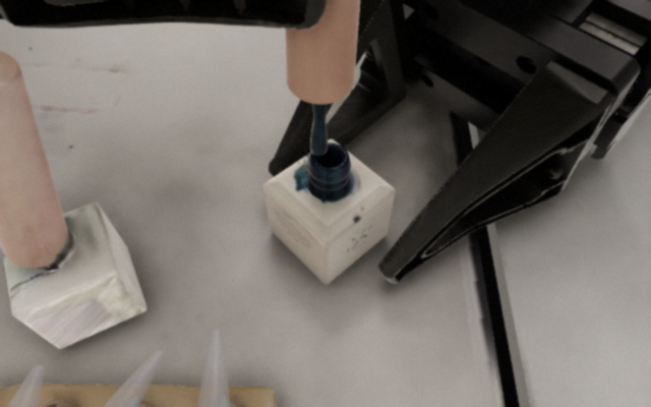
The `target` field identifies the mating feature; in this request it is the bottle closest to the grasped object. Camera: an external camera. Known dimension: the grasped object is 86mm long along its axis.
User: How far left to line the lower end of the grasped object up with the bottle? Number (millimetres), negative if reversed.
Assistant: -3.0
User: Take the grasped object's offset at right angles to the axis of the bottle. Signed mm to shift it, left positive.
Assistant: -3.0 mm
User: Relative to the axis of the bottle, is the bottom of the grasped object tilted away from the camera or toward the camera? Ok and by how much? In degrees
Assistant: 1° away
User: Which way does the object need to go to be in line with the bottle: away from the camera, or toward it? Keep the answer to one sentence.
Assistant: It needs to go away from the camera.
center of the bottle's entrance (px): (329, 156)
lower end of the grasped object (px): (318, 152)
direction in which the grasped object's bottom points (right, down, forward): [-0.03, 0.57, 0.82]
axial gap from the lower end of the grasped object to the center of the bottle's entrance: 4.1 mm
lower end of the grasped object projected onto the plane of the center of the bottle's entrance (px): (318, 162)
